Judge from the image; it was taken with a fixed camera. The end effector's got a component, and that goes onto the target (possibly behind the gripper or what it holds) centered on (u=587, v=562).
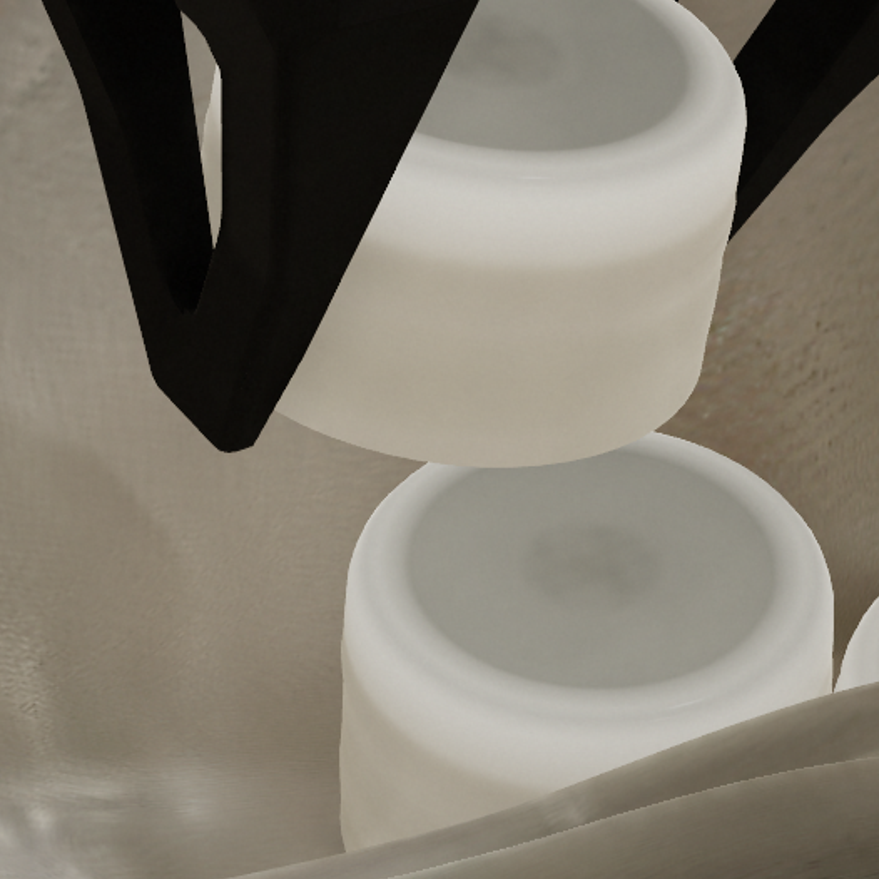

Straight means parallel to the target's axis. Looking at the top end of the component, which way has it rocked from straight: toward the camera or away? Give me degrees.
Away from the camera, 5°

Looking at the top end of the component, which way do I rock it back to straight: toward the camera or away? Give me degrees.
Toward the camera, 5°

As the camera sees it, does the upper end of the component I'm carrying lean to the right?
Yes

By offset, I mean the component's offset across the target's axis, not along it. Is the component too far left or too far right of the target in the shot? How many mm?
Left, 15.8 mm

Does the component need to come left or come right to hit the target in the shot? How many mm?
Right, 15.8 mm

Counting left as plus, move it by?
-15.8 mm

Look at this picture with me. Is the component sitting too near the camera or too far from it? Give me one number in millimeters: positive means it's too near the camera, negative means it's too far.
+1.1 mm

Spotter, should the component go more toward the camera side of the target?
No
